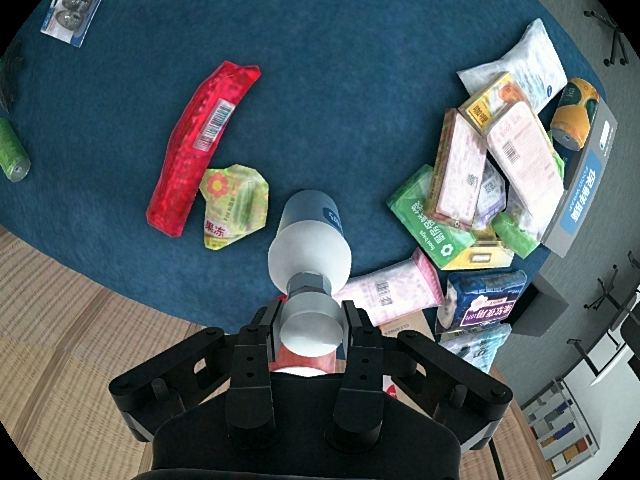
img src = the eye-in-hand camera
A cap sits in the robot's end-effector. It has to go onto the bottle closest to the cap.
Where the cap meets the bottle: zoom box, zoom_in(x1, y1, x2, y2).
zoom_in(270, 260, 370, 360)
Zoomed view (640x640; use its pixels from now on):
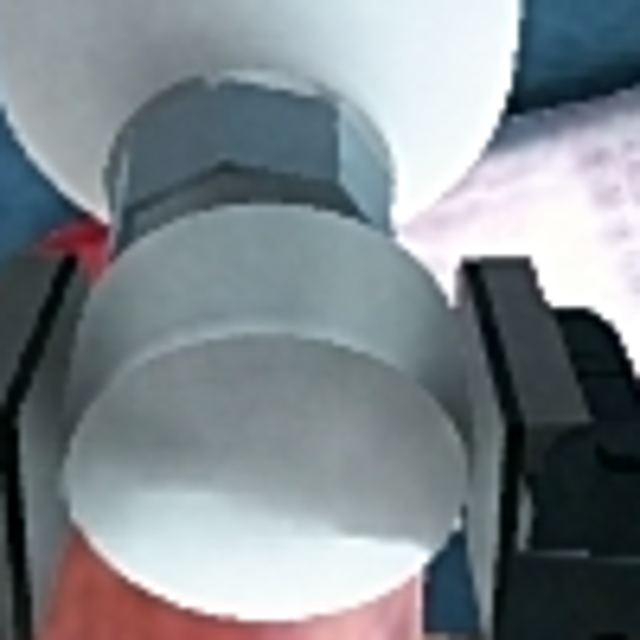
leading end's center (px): [268, 361]
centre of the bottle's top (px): [248, 276]
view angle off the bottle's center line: 43°
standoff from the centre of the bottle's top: 16 mm
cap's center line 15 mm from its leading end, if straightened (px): [268, 483]
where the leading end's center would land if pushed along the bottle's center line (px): [268, 246]
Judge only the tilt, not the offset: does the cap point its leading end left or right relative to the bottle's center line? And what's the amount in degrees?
right, 1°
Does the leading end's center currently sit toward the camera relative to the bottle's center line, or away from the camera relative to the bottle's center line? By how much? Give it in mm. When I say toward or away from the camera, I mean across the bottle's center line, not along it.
toward, 4 mm
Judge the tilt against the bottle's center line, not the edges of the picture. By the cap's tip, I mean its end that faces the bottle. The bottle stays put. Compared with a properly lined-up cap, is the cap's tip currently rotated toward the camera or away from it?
The tip is rotated 6° away from the camera.
